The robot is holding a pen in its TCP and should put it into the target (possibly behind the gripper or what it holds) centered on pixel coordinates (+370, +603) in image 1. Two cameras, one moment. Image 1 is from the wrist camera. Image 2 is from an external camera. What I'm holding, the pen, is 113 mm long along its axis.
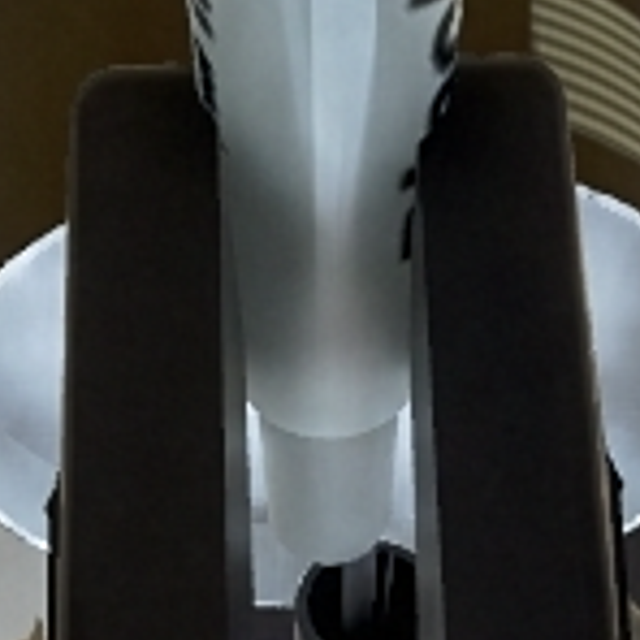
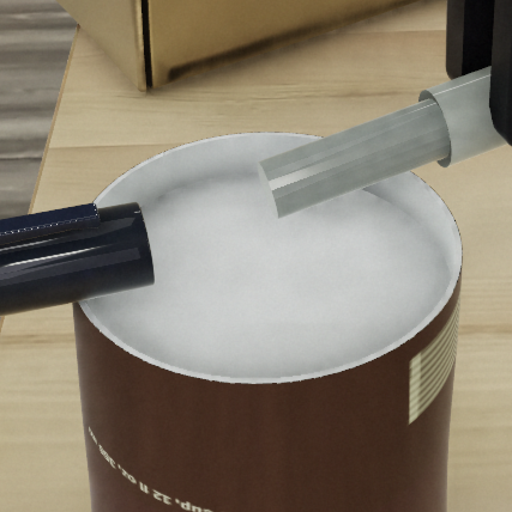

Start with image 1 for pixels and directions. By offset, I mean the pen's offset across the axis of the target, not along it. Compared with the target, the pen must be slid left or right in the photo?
Right
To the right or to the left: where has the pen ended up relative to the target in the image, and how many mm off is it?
To the left, 3 mm
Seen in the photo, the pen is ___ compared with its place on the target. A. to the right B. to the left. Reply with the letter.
B
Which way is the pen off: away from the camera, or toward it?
toward
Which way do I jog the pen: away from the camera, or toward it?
away
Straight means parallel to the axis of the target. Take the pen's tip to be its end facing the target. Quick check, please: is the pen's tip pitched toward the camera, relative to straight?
No
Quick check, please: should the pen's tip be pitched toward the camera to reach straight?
Yes
